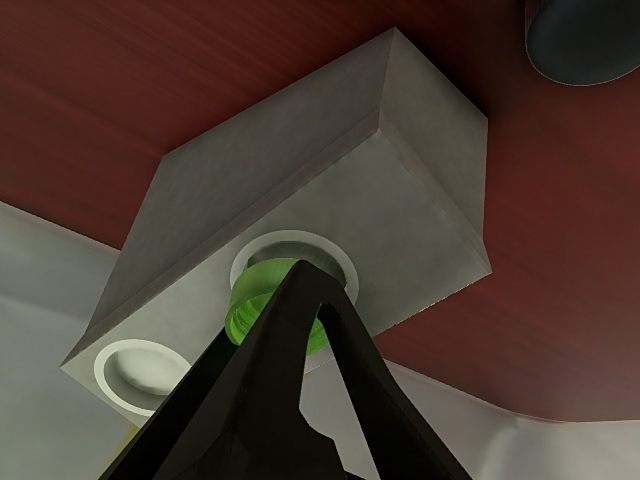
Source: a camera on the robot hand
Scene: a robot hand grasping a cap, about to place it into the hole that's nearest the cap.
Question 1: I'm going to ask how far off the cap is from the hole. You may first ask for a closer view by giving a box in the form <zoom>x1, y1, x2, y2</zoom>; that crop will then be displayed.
<zoom>180, 210, 390, 420</zoom>
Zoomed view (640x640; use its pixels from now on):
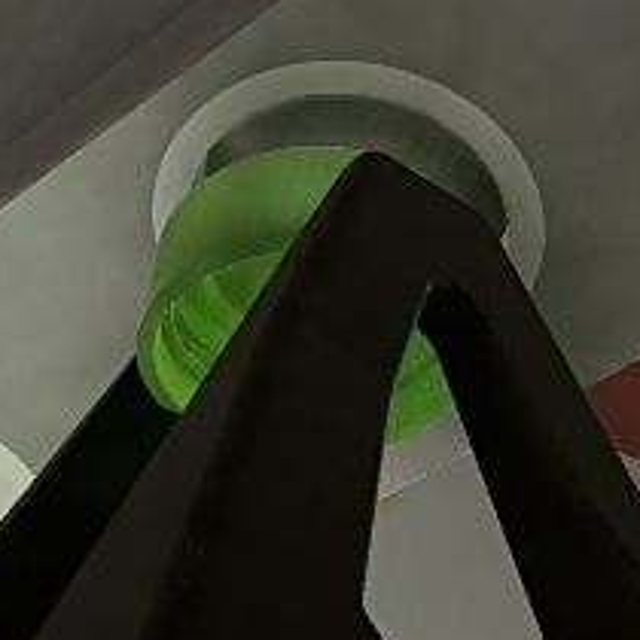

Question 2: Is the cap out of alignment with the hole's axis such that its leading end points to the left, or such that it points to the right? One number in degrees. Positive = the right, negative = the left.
-10

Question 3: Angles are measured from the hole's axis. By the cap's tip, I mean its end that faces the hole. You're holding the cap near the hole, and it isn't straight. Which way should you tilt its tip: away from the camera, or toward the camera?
away

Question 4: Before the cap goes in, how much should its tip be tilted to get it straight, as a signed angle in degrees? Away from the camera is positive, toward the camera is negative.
+8°
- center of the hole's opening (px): (345, 231)
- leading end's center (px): (316, 252)
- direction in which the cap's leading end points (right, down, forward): [-0.02, -0.65, 0.76]
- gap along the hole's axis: 4.0 mm
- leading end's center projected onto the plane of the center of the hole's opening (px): (323, 228)
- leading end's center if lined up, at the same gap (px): (339, 256)
